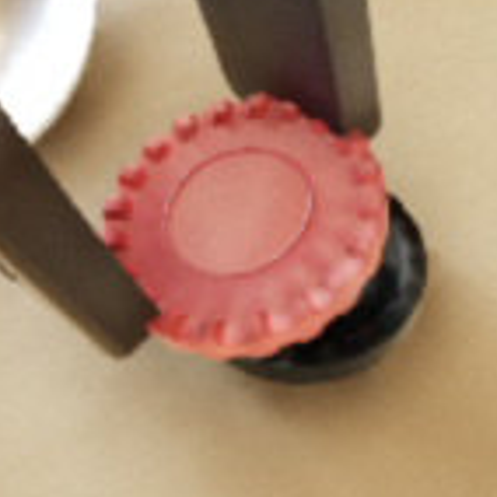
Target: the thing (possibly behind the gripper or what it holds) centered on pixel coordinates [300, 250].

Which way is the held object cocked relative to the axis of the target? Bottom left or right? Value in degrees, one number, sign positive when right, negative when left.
+11

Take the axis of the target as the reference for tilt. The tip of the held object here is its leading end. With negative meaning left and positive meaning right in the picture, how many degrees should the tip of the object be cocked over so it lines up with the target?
-11°

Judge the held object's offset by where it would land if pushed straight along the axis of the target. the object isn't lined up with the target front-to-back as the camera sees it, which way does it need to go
back, away from the camera

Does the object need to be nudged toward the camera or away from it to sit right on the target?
Away from it

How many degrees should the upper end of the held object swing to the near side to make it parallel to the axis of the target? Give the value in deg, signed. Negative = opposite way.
-7

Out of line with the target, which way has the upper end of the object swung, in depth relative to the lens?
Toward the lens
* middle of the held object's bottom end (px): [246, 228]
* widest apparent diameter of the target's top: 256 px
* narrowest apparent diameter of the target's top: 204 px
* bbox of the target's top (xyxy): [172, 160, 428, 364]
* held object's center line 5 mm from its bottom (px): [234, 203]
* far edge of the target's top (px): [293, 159]
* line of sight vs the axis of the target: 37°

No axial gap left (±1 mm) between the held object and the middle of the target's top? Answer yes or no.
no
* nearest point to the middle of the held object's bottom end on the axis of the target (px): [301, 210]
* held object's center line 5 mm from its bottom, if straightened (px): [242, 198]
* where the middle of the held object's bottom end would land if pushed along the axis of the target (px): [250, 267]
